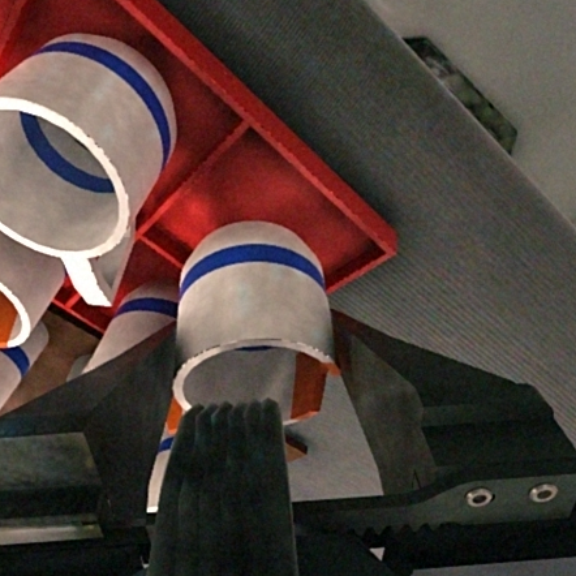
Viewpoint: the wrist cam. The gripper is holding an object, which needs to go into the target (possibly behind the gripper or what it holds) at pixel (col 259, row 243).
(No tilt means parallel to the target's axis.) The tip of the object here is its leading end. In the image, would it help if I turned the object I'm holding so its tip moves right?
Yes
